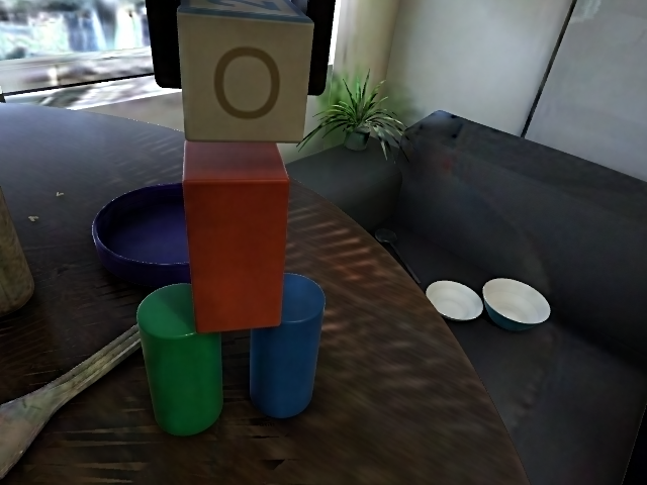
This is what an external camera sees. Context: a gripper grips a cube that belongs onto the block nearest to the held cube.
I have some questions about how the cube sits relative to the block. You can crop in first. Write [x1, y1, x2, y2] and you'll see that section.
[90, 0, 360, 270]
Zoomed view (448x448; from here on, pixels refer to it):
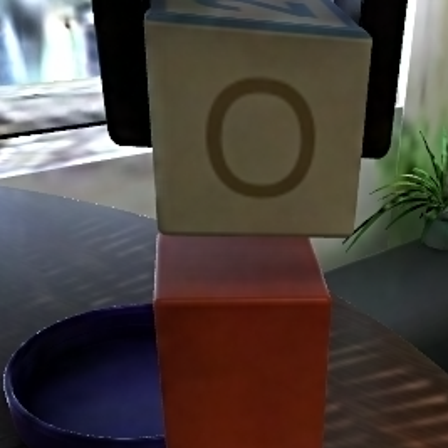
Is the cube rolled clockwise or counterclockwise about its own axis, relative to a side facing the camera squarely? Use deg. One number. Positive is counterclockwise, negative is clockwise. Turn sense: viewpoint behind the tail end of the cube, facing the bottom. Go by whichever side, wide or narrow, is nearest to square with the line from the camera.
5
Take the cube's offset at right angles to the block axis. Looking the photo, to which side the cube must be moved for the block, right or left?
Left
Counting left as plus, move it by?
2.0 mm
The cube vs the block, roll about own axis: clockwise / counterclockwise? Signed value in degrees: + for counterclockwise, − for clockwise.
1
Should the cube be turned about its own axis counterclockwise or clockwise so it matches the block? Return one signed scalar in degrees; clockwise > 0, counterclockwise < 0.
1
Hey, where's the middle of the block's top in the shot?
x=239, y=261
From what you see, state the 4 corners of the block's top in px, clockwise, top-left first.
x=156, y=228, x=309, y=229, x=334, y=298, x=151, y=301
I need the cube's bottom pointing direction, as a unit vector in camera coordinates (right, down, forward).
[-0.11, 0.81, 0.57]
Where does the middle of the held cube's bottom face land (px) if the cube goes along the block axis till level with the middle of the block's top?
x=251, y=264
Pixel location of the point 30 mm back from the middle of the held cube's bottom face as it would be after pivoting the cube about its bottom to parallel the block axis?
x=250, y=8
